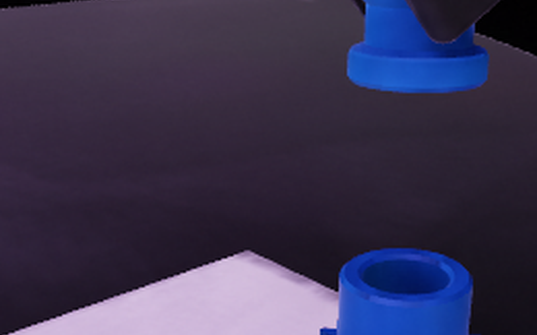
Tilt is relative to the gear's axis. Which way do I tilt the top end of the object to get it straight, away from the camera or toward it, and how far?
Toward the camera, 5 degrees
